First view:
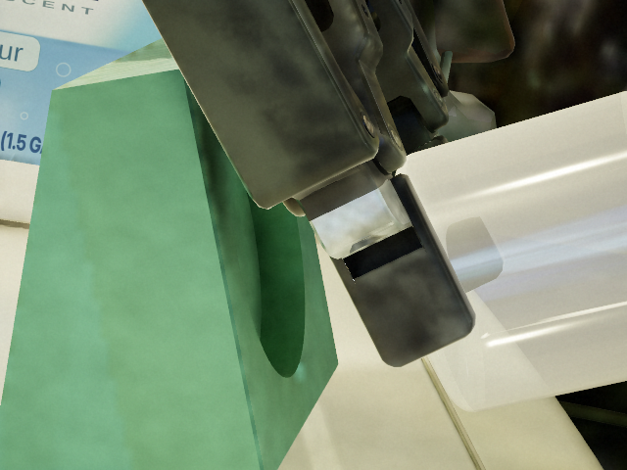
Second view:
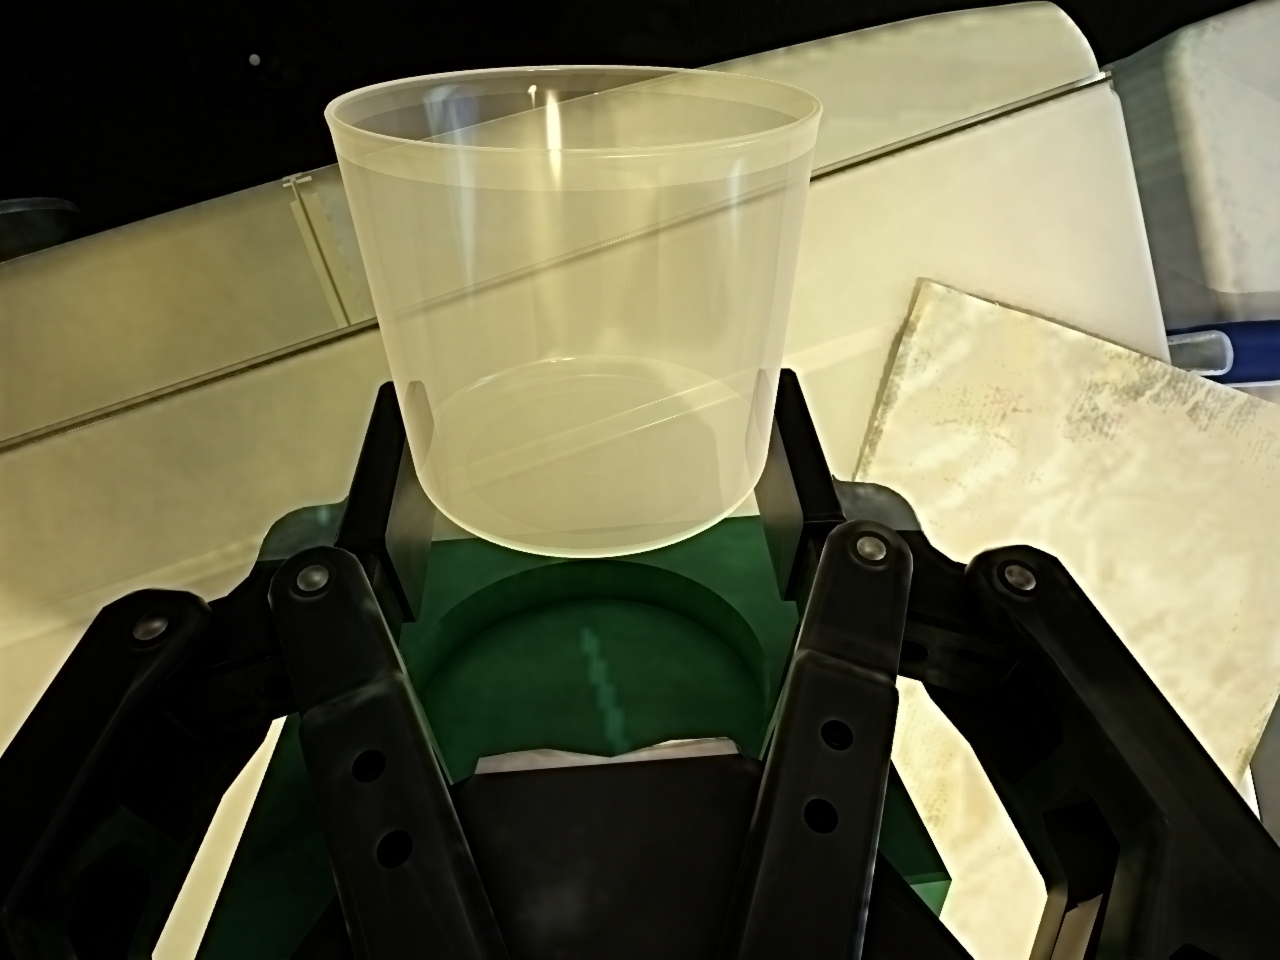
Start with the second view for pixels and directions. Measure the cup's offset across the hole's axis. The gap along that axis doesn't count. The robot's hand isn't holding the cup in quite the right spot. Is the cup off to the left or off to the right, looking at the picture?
It's off to the right.

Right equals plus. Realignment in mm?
-4 mm

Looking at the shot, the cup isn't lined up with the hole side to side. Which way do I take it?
Left

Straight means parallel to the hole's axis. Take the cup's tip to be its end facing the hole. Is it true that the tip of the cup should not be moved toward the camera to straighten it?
No

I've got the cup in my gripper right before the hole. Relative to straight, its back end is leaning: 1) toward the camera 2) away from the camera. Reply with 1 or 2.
1

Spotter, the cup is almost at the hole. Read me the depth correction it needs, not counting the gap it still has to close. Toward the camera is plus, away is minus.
+17 mm

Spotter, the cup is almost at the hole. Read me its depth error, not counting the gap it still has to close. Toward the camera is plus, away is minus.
-17 mm

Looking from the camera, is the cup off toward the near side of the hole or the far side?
Far side
